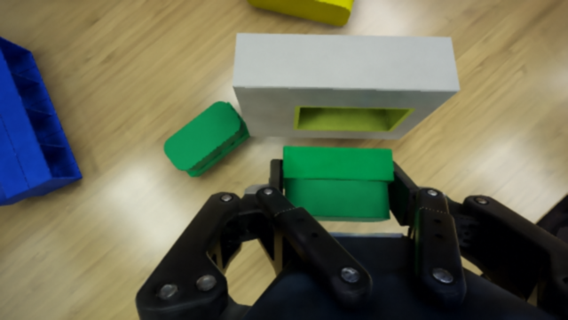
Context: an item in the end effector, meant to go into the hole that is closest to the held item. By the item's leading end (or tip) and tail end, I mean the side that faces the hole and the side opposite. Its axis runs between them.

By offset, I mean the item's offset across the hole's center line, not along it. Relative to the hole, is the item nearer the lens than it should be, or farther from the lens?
Nearer

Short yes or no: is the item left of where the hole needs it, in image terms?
Yes

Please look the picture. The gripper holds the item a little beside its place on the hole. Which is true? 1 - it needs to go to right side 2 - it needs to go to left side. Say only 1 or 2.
1

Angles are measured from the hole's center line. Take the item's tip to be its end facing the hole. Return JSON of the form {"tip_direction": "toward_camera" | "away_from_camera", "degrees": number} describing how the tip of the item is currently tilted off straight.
{"tip_direction": "away_from_camera", "degrees": 2}

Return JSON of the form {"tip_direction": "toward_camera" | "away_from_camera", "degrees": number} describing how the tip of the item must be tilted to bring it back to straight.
{"tip_direction": "toward_camera", "degrees": 2}

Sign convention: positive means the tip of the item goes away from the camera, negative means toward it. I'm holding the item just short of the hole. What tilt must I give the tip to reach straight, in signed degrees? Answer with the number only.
-2
